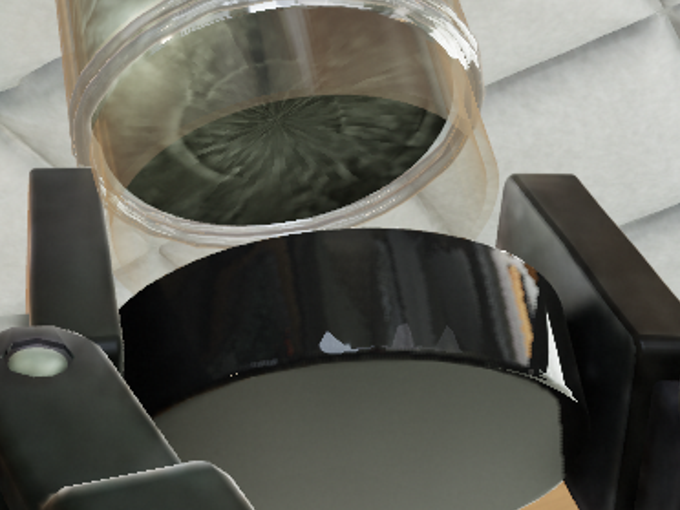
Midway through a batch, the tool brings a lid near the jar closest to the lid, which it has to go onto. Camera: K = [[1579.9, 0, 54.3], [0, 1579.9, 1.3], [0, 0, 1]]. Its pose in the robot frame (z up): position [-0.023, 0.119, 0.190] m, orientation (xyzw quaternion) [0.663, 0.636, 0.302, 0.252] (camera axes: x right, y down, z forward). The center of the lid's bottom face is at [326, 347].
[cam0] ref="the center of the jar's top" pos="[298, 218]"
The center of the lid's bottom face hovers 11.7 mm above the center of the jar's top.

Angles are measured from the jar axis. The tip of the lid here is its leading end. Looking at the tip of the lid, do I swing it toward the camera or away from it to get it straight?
Away
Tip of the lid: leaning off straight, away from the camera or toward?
Toward
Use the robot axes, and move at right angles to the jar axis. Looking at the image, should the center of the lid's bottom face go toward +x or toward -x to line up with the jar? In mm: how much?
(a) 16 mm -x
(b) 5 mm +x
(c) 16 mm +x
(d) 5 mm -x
d
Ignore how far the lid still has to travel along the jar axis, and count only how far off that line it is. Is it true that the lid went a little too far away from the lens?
Yes
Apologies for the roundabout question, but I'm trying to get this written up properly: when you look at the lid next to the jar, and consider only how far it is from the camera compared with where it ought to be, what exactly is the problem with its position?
It's too far from the camera
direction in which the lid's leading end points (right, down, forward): [-0.02, -0.77, 0.64]
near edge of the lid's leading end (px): [298, 230]
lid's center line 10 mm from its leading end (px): [340, 444]
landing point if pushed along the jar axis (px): [304, 248]
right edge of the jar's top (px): [501, 176]
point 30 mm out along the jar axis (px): [363, 498]
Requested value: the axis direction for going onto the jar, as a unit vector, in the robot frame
[0.00, 0.00, -1.00]
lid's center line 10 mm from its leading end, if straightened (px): [347, 440]
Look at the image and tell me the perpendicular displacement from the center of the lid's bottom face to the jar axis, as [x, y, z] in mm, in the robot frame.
[-5.4, -1.1, 0.0]
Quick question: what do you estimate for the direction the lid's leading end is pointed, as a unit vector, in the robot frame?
[-0.07, 0.06, -1.00]
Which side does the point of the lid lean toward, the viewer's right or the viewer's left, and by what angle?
The viewer's right, 4.2°
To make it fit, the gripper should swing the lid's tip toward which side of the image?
Left
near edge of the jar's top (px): [270, 93]
